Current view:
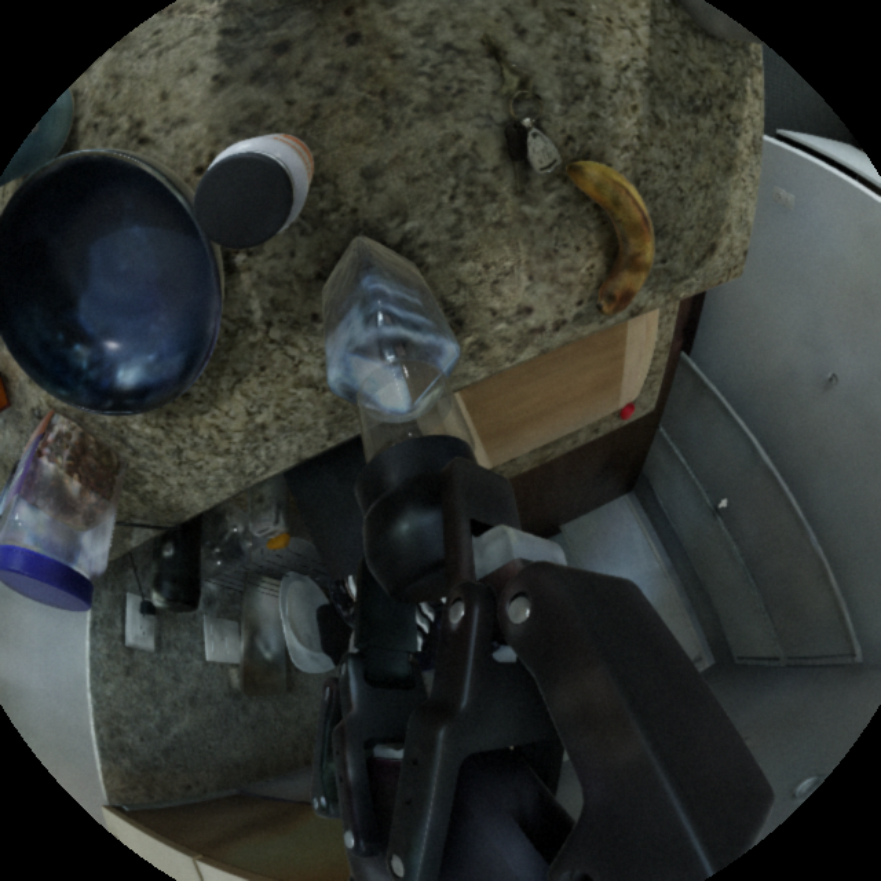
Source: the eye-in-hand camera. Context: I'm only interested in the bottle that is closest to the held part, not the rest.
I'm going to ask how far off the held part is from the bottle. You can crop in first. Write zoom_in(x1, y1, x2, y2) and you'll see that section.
zoom_in(280, 380, 540, 640)
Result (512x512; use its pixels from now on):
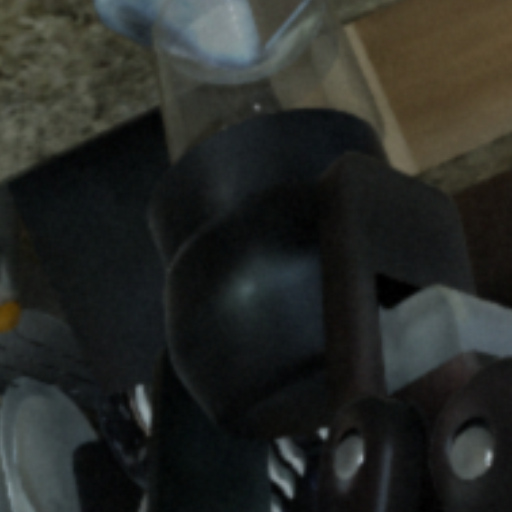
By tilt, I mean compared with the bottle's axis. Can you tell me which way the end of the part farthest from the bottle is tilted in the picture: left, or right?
Right
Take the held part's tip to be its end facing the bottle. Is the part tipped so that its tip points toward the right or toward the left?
Its tip points toward the left.
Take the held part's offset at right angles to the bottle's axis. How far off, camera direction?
3 mm too close to the camera.
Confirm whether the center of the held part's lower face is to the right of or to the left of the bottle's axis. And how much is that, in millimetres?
4 mm left
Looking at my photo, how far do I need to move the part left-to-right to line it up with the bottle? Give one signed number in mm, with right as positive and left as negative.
+4 mm
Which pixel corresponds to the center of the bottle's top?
[284, 169]
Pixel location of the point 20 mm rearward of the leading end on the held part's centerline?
[303, 280]
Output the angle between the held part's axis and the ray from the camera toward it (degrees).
58
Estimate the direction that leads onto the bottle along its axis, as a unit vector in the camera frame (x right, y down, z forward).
[-0.27, -0.76, 0.59]
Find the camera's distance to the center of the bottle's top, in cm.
14.0 cm
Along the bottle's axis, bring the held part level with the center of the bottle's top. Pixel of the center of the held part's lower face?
[261, 166]
